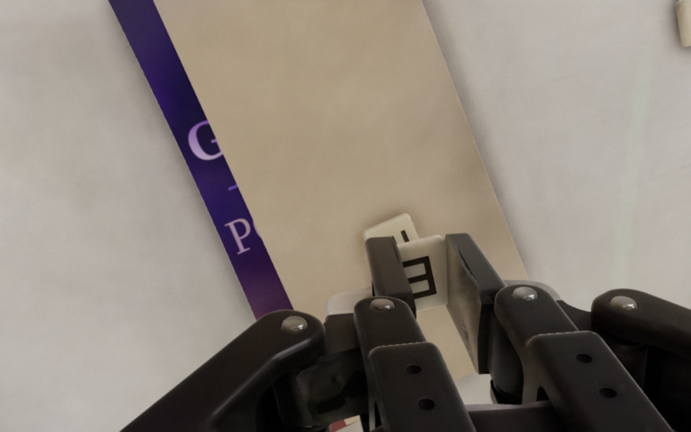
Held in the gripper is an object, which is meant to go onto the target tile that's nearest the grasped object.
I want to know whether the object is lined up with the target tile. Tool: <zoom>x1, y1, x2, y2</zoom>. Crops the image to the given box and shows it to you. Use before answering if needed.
<zoom>310, 160, 490, 340</zoom>
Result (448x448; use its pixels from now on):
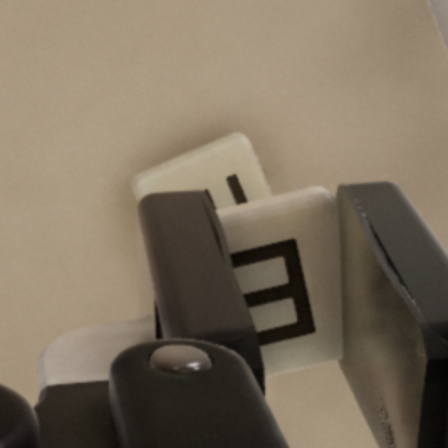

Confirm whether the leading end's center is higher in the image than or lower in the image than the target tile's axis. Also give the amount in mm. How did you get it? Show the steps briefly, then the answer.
Leading end at (263, 282), target tile at (212, 214)
Gap along the axis ≈ 58.7 mm
Pushed straight on, it lands at (197, 193)
Its miss has a component of 21.0 px toward the top of the picture
Scale that way ≈ 6.47 px/mm
Offset = 21.0 / 6.47 = 3.2 mm
So: 3.2 mm higher

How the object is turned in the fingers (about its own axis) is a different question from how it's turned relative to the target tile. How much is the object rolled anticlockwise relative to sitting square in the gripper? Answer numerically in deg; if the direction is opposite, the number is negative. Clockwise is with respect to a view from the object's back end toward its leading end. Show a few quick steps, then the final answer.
Across its leading end, its midline runs from (181, 302) to (344, 262)
Square in the fingers, that would run from (179, 288) to (346, 277)
So it's rolled about 10° anticlockwise
So: 10

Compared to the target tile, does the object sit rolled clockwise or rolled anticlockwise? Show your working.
Across its leading end, its midline runs from (181, 302) to (344, 262)
Matched to the target tile, that would run from (185, 316) to (340, 249)
So it's rolled about 10° clockwise
So: Clockwise

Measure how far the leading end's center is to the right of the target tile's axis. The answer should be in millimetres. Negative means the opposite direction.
-2.3

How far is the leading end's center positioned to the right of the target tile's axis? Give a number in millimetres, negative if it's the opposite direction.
-2.3
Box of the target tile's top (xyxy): [129, 131, 294, 296]
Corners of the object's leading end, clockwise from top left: (162, 222), (327, 182), (361, 342), (199, 382)
